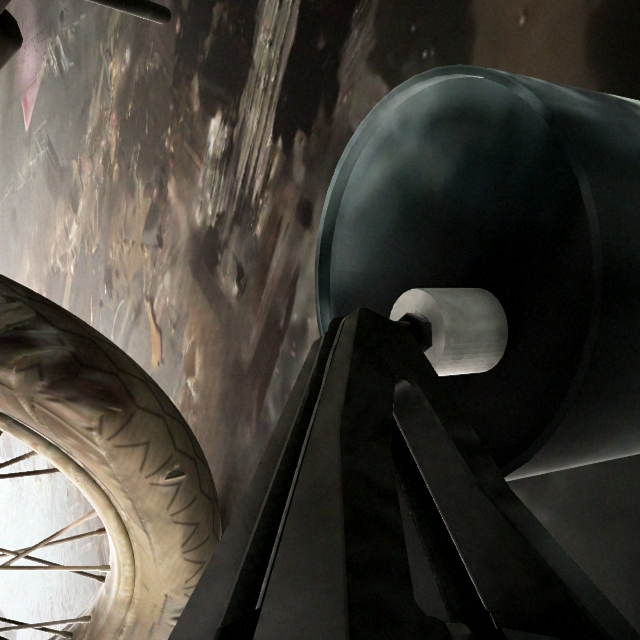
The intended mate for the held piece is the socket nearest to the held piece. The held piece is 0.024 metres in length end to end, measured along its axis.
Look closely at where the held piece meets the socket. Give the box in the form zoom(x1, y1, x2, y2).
zoom(260, 220, 510, 470)
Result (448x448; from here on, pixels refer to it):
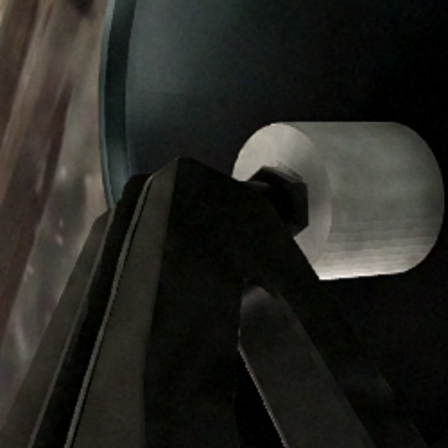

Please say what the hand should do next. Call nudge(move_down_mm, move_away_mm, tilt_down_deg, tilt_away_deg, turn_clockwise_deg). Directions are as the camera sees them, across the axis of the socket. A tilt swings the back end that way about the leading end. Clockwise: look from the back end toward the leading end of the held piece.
nudge(-0.6, 2.8, 3, 12, 0)

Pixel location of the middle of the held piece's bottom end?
[283, 207]

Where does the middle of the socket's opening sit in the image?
[278, 202]

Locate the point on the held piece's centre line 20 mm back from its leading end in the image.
[163, 202]

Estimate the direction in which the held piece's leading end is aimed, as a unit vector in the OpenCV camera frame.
[0.72, 0.04, 0.70]

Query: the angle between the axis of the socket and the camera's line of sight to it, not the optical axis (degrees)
50°

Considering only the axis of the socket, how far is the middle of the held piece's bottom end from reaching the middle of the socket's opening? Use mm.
1.7 mm

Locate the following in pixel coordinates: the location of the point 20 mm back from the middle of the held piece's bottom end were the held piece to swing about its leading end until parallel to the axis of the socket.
[138, 214]

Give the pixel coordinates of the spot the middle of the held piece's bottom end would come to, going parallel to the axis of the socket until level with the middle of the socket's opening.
[294, 206]
